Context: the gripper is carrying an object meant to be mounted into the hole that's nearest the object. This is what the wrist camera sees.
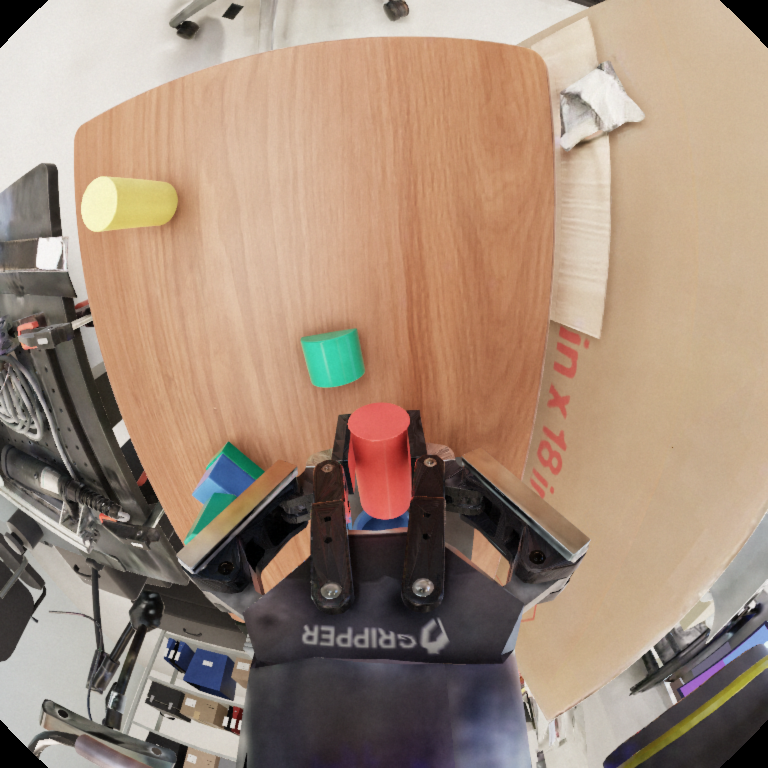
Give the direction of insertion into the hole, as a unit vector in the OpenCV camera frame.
[0.14, 0.76, 0.63]

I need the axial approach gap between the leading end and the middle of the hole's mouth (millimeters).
2.5 mm

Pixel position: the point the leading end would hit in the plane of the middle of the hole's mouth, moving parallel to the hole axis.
(386, 501)

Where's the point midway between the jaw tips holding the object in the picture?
(380, 426)

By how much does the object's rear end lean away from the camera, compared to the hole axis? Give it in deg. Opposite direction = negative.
5.8

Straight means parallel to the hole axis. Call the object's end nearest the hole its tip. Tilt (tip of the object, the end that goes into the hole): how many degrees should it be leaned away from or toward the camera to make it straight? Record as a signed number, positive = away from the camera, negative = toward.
5.8°

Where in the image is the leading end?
(386, 499)

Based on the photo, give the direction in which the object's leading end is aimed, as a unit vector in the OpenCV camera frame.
[0.06, 0.84, 0.54]

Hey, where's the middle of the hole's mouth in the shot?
(383, 528)

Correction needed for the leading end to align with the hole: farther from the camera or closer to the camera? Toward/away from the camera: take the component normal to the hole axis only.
Closer

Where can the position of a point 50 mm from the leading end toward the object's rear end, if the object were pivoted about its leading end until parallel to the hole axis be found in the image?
(371, 446)

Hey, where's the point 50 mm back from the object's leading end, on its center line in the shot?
(380, 436)
